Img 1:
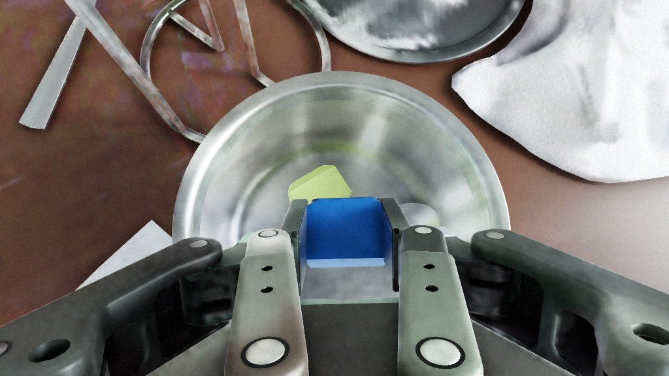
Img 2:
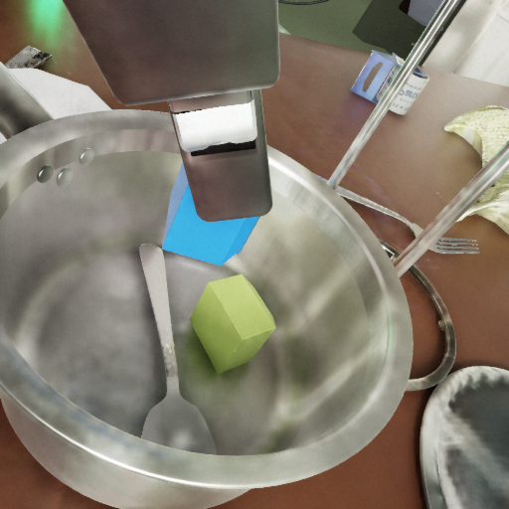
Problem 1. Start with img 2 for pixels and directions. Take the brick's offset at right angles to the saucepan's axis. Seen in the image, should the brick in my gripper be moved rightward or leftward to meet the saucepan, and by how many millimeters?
Rightward, 8.4 mm
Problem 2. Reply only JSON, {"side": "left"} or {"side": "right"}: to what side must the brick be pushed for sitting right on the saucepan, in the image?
{"side": "right"}
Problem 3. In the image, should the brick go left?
No
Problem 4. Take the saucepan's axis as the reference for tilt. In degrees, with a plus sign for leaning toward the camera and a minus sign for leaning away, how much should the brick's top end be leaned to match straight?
+6°
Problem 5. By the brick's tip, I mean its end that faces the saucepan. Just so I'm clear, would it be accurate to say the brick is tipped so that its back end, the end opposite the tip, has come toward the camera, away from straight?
No
